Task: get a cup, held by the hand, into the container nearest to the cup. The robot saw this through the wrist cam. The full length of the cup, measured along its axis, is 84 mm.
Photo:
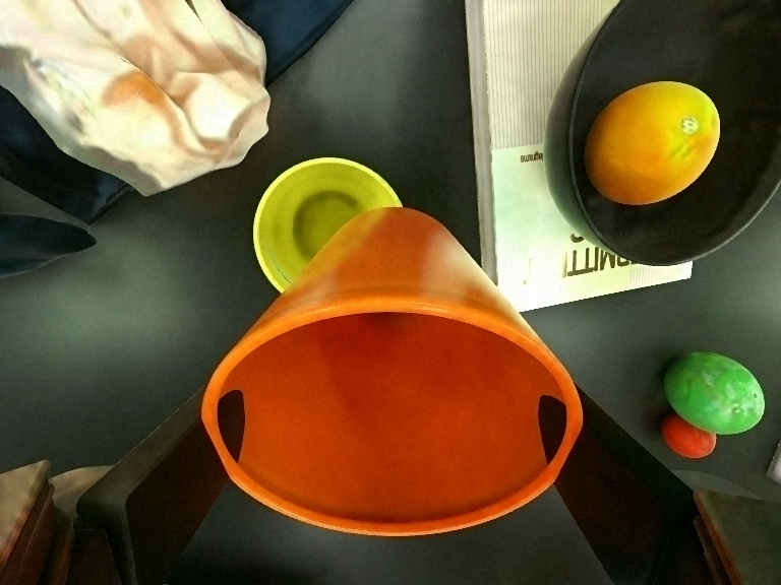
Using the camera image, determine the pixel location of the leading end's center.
[393, 268]
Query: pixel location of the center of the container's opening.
[334, 239]
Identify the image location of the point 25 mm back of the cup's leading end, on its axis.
[392, 300]
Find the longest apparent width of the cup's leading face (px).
122
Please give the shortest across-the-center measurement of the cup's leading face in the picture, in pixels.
108
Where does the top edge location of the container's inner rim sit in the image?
[331, 161]
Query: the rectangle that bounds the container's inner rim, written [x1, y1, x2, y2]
[257, 162, 404, 309]
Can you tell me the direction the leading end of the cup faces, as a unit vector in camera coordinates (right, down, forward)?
[0.01, -0.53, 0.85]
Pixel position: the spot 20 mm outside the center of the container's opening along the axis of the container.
[335, 243]
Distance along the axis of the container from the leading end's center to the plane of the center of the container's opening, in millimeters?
Hard to tell when looking along the axis: about 21 to 39 mm. A side view would help.
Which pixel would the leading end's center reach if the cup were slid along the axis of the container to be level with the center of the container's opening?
[380, 258]
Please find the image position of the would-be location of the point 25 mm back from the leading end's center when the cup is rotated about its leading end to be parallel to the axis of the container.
[406, 280]
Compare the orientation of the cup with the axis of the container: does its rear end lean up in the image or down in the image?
down
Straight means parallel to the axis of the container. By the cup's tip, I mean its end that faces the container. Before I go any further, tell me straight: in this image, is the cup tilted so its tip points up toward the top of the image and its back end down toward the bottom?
Yes
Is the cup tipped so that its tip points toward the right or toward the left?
Its tip points toward the right.
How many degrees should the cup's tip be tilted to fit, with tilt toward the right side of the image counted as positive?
-11°
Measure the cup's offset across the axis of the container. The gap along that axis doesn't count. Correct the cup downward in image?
No
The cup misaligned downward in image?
Yes
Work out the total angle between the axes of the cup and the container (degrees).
21
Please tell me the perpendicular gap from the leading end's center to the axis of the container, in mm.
25.6
